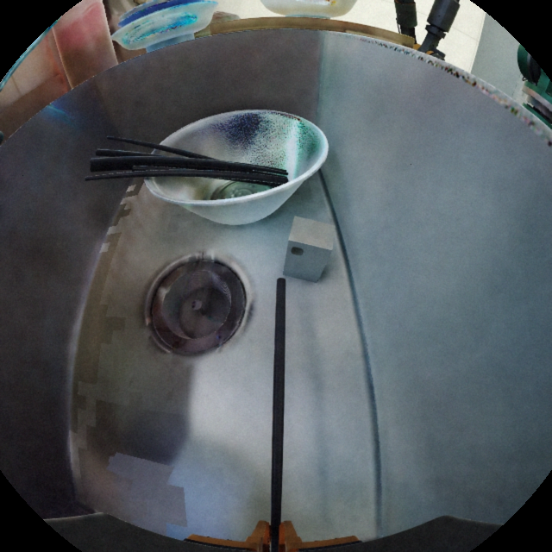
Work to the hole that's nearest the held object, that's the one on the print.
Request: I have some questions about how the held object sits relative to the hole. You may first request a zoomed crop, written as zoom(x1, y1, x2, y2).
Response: zoom(230, 220, 330, 320)
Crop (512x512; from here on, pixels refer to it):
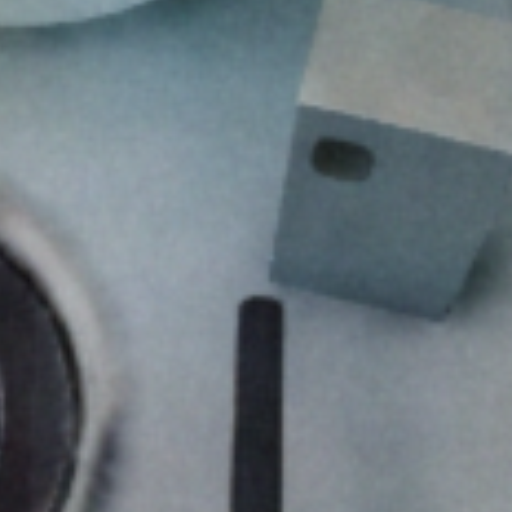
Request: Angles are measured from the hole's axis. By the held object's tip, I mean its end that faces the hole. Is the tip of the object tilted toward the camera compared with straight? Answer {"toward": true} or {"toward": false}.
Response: {"toward": false}
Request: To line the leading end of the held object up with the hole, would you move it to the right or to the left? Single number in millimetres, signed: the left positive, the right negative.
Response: -7.2
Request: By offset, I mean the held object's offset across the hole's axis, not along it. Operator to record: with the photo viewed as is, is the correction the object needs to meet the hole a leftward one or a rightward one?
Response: Rightward
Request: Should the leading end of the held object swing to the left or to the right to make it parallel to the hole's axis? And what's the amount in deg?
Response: 11.2° right
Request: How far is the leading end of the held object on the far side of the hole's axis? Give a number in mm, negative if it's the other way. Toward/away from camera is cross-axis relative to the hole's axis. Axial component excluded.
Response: +4.8
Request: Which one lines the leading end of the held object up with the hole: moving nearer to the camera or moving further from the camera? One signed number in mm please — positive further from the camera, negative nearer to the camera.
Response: -4.8
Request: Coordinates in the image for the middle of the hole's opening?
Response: [342, 160]
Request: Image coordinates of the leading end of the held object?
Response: [260, 307]
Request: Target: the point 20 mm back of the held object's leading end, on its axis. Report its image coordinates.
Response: [258, 419]
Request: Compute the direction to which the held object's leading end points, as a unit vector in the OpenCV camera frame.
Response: [0.02, -0.80, 0.60]
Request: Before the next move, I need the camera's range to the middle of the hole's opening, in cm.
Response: 19.5 cm
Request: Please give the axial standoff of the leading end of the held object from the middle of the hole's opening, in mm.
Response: 27.3
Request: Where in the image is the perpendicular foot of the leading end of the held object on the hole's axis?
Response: [309, 305]
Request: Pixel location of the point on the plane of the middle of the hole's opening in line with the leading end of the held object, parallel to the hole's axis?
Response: [296, 166]
